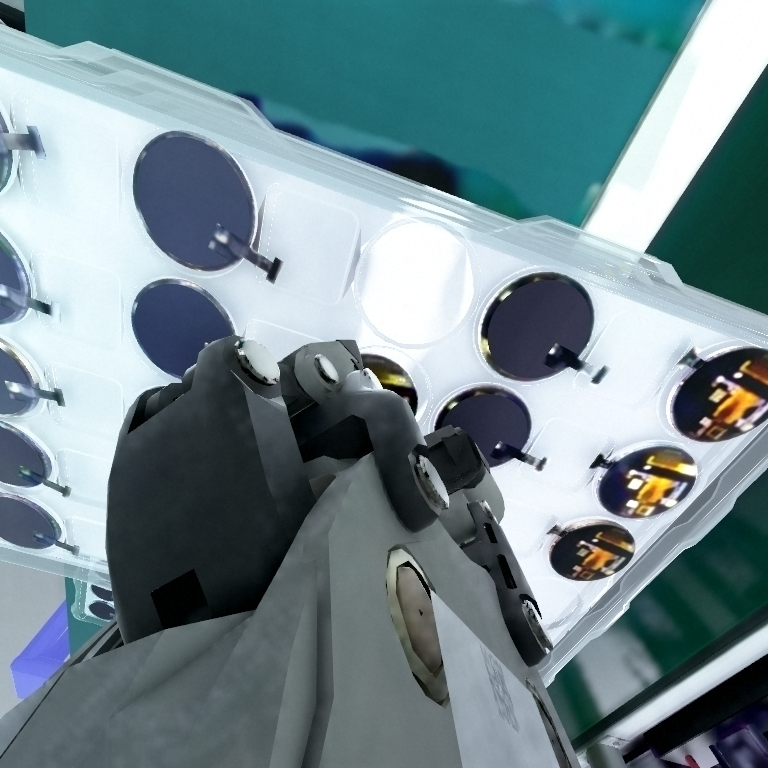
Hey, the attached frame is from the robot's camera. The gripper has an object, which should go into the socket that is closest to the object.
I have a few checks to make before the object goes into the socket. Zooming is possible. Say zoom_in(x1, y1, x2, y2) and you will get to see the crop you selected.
zoom_in(270, 260, 520, 510)
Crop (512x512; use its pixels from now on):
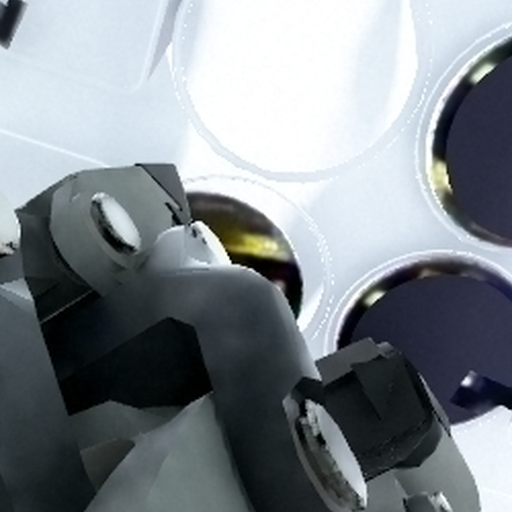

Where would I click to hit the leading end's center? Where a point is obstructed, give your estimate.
(196, 289)

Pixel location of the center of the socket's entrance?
(220, 283)

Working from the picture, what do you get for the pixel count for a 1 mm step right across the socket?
4.4

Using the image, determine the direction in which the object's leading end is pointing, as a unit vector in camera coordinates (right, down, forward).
[-0.01, -0.37, 0.93]

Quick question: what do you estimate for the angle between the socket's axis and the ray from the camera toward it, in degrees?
25°

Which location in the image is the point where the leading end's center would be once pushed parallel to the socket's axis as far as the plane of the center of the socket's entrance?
(199, 278)

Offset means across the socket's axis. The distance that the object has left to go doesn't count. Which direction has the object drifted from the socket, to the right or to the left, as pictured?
It has drifted to the left.

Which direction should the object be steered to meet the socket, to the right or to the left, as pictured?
It should be steered to the right.
